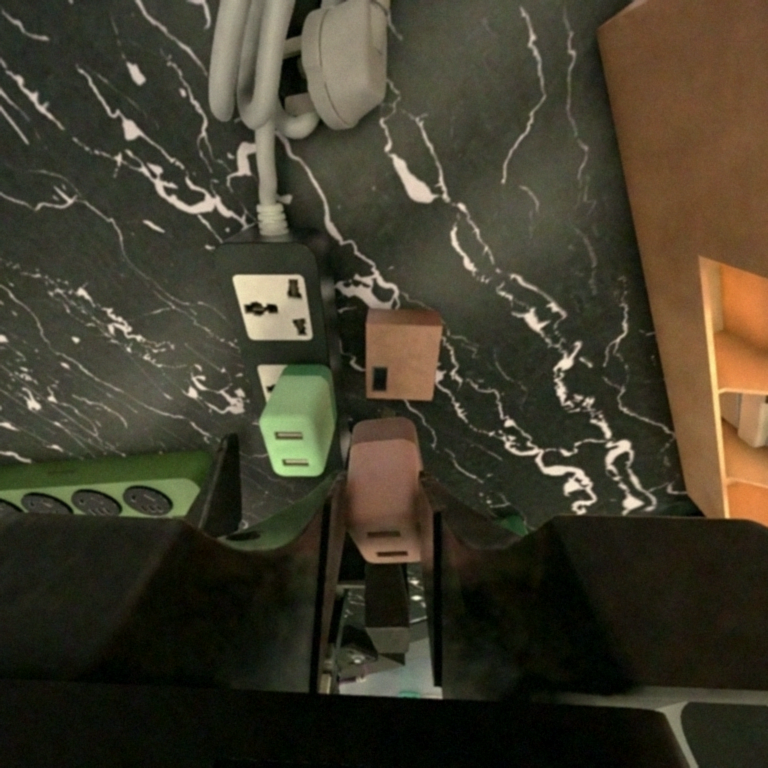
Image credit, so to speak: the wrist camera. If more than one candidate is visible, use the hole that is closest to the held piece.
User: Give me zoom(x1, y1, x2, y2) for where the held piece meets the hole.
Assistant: zoom(280, 340, 480, 540)
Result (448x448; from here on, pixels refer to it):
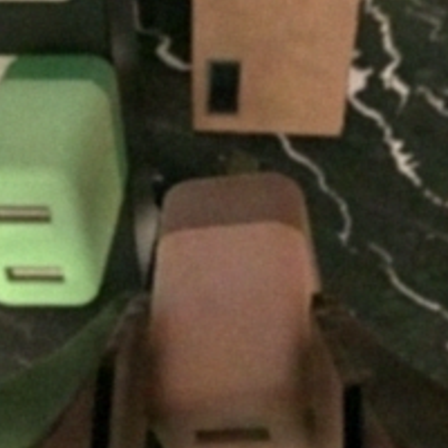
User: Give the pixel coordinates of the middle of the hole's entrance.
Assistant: x=223, y=88
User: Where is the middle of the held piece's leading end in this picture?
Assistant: x=247, y=176
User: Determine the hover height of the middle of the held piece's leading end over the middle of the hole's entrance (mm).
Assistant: 35.1 mm
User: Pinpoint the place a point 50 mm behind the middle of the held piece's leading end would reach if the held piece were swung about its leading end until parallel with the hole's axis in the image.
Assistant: x=244, y=372
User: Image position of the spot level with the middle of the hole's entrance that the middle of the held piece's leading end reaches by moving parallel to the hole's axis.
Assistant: x=249, y=88
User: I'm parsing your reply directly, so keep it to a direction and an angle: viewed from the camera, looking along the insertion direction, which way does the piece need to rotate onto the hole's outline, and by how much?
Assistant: clockwise 12°
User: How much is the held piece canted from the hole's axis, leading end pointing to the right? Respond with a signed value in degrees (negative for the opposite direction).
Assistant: 0
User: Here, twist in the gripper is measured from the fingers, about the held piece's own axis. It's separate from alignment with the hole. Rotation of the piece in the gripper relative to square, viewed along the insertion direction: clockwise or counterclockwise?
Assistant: Counterclockwise
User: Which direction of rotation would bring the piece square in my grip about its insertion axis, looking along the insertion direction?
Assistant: Clockwise
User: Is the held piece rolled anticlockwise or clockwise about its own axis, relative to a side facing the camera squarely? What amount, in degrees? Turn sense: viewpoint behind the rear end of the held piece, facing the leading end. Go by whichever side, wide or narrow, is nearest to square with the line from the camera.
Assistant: anticlockwise, 11°
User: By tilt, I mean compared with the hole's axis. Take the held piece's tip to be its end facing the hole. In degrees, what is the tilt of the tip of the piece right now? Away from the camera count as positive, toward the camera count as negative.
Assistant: -8°
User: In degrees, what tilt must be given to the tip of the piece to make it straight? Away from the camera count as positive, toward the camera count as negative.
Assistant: +8°
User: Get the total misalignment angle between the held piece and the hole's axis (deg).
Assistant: 8°
